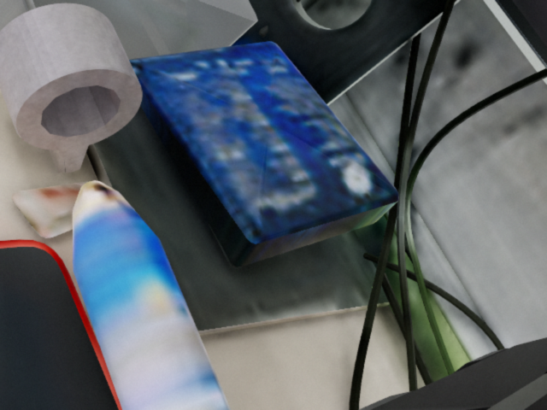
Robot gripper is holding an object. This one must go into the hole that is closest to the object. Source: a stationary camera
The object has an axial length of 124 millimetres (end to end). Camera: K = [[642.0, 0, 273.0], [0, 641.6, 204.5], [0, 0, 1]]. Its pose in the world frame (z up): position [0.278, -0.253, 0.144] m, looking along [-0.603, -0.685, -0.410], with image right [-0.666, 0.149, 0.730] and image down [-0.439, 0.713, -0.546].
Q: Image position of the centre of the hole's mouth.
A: [81, 112]
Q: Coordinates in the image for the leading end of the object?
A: [90, 186]
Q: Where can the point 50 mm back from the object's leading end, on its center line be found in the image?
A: [153, 348]
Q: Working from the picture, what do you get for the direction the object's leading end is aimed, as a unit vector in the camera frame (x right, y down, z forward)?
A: [-0.42, -0.83, 0.36]
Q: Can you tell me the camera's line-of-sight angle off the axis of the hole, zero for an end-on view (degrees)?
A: 56°
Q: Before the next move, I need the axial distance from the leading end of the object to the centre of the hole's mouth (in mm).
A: 31.4 mm
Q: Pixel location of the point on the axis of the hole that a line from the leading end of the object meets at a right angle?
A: [116, 194]
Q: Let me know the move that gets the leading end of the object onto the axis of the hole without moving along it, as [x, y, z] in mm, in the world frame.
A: [-10.3, -5.1, -2.2]
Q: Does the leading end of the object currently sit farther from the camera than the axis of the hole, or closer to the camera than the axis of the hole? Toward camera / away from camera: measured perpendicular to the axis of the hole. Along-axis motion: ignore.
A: Closer
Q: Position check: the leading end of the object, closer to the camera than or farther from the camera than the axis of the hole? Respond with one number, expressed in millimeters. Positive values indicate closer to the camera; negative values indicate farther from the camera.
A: 10.3
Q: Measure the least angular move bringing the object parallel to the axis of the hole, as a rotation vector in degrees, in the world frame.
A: [0, 0, 1]
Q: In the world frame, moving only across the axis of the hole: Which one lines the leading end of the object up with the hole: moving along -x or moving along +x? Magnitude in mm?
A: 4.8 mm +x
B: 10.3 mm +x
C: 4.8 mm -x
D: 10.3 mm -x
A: D
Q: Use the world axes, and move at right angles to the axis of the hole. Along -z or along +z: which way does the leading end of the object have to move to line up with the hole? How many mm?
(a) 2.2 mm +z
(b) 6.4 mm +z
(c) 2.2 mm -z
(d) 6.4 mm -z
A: c
